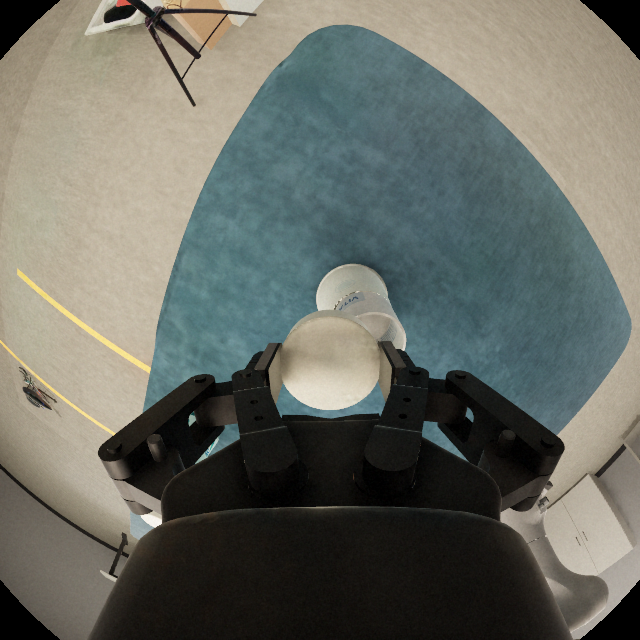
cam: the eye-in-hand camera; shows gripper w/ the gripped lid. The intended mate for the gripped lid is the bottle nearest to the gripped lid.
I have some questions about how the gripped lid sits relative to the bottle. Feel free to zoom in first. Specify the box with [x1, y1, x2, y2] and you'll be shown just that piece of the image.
[210, 190, 500, 480]
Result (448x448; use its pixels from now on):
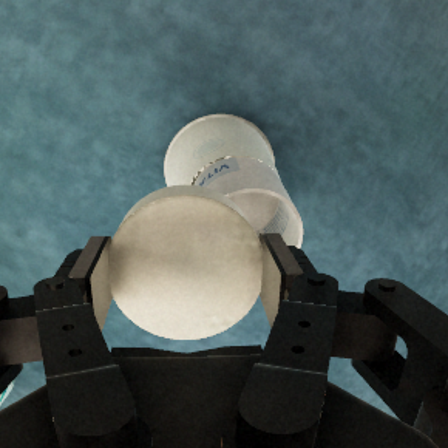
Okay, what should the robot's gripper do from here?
Swing the gripped lid's tail end 9° away from the camera, pivoting on its leading end. Shift the gripped lid 26.9 mm right and 14.2 mm away from the camera. Then slide it straight on.
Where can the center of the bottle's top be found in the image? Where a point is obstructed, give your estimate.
(250, 239)
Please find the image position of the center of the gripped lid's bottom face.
(185, 252)
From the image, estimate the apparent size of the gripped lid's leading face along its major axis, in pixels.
139 px
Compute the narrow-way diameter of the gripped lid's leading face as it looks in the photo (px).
129 px
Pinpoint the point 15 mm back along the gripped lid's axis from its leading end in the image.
(185, 269)
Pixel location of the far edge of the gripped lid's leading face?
(198, 312)
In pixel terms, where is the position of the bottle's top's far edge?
(256, 283)
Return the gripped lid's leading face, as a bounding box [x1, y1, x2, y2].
[115, 184, 254, 313]
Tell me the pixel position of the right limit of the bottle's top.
(303, 228)
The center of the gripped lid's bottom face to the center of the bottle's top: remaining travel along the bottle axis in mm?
24.6 mm
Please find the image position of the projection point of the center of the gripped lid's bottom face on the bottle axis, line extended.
(259, 269)
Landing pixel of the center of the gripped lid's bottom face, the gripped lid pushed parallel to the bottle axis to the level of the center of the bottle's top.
(183, 223)
